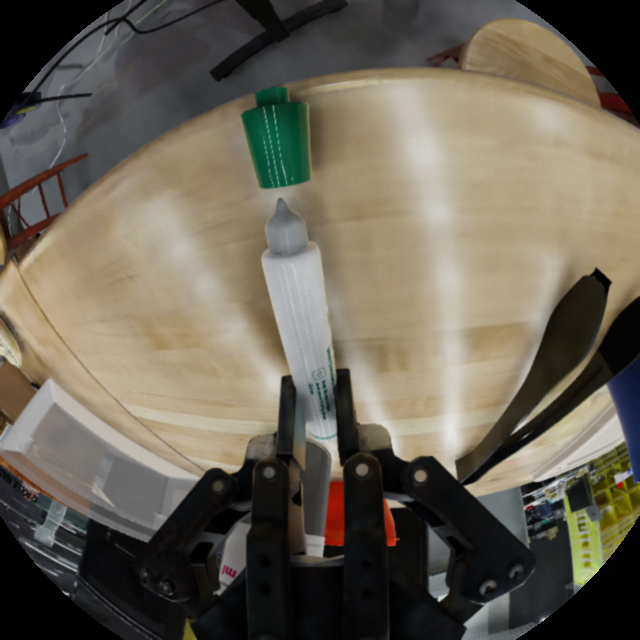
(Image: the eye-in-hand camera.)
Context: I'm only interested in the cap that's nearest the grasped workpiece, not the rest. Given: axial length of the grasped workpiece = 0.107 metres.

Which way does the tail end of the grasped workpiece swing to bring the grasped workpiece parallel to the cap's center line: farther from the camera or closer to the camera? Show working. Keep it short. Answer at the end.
Leading end at x=279, y=198
50 mm back along its center line: x=307, y=341
If it were straight, that would be at x=304, y=331
The difference has a component of 10.7 px closer to the camera
At about 1.84 px/mm, that's 10.7 / 1.84 = 5.8 mm
Its tail end leans asin(5.8 / 50) = 7° that way, so its leading end points farther from the camera
Final answer: farther
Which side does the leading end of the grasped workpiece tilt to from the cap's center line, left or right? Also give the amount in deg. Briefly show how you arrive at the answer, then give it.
Leading end at x=279, y=198
50 mm back along its center line: x=307, y=341
If it were straight, that would be at x=304, y=331
The difference has a component of 1.0 px right
At about 2.71 px/mm, that's 1.0 / 2.71 = 0.4 mm
Its tail end leans asin(0.4 / 50) = 0° that way
Final answer: 0°
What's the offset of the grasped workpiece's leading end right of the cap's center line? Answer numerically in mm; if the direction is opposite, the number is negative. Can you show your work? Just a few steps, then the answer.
Leading end at x=279, y=198, cap at x=285, y=182
Gap along the axis ≈ 3.9 mm
Pushed straight in, it lands at x=277, y=184
Its miss has a component of 7.7 px left
Scale that way ≈ 3.64 px/mm
Offset = 7.7 / 3.64 = 2.1 mm
Final answer: -2.1
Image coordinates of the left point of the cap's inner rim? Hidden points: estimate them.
x=260, y=187
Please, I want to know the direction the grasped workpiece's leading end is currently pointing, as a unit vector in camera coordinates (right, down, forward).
[-0.13, -0.83, -0.54]
